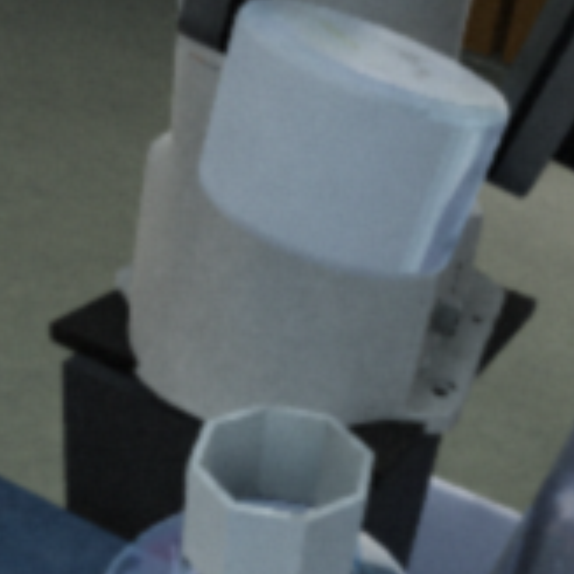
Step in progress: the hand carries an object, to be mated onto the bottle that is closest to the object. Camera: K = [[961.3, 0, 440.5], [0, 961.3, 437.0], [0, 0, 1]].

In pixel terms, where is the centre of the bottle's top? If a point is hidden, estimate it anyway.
(283, 457)
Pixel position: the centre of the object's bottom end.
(326, 218)
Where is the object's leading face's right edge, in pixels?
(447, 260)
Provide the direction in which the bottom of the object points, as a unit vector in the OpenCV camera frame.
[-0.36, 0.79, 0.50]
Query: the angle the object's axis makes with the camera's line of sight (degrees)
69.7
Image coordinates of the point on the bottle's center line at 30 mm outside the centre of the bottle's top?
(309, 274)
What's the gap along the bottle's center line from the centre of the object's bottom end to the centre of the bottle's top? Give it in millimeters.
37 mm
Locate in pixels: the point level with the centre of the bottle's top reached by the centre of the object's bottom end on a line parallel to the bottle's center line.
(292, 447)
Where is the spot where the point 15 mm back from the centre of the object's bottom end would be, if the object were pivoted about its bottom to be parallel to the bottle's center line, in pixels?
(343, 101)
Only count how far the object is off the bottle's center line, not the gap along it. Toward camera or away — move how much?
3 mm toward the camera.
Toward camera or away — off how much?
3 mm away from the camera.
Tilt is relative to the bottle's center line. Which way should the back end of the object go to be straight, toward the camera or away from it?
Toward the camera, by 3.1°.
